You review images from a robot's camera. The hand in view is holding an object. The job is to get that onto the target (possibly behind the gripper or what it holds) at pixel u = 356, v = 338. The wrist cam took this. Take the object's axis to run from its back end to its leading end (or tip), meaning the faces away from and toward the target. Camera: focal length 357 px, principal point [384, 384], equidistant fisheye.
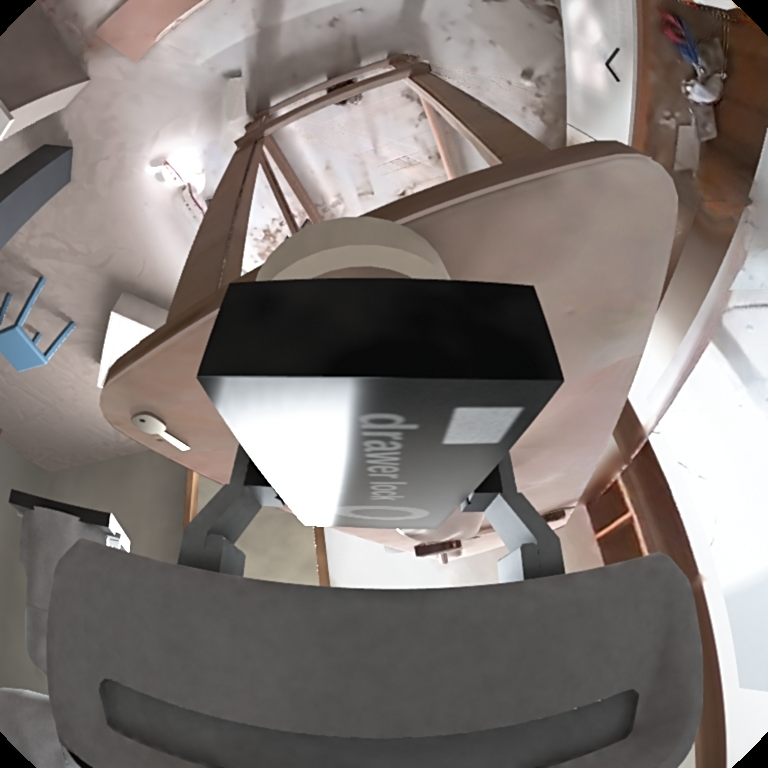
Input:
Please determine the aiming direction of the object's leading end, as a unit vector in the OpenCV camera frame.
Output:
[0.01, -0.86, 0.52]
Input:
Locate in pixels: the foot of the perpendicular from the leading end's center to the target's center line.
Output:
[372, 443]
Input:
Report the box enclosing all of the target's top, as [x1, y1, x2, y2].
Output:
[247, 245, 460, 399]
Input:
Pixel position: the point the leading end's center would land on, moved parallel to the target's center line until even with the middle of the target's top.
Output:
[353, 337]
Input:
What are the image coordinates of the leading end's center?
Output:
[368, 443]
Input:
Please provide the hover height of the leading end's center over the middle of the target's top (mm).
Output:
49.8 mm
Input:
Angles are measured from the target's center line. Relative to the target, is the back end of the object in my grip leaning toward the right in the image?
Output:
No
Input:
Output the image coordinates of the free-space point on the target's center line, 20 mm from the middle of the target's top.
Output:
[362, 375]
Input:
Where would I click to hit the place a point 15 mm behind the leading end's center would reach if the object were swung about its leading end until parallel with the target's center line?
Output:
[374, 484]
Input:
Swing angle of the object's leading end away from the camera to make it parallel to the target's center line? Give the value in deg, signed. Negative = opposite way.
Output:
5
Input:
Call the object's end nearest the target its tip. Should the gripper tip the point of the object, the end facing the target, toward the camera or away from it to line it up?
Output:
Away from it
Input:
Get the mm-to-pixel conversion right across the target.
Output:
2.4
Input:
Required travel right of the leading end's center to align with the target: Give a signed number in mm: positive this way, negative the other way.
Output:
1.4
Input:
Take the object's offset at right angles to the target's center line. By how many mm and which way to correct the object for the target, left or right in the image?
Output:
1.4 mm right
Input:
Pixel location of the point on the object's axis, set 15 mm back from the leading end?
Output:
[367, 485]
